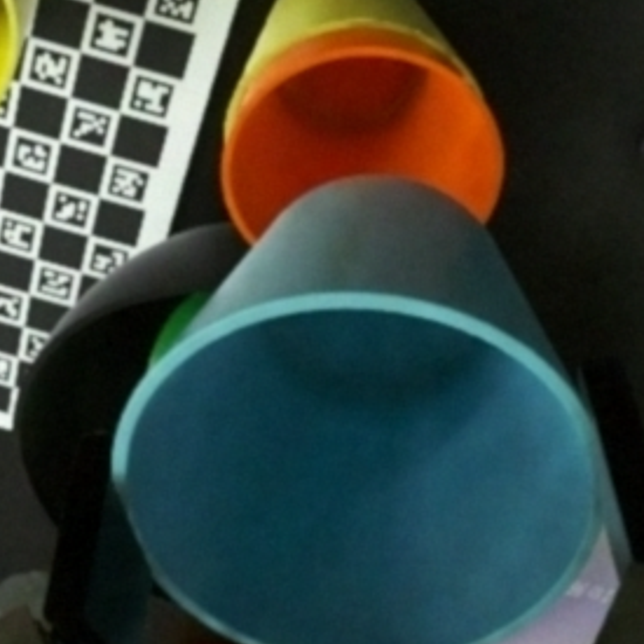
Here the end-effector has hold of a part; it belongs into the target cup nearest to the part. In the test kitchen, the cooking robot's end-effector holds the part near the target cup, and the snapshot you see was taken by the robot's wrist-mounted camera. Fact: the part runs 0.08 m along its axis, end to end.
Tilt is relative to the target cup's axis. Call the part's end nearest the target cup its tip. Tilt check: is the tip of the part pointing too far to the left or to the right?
right

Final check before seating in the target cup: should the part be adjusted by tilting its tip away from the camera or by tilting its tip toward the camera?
It should be adjusted by tilting its tip 13° toward the camera.
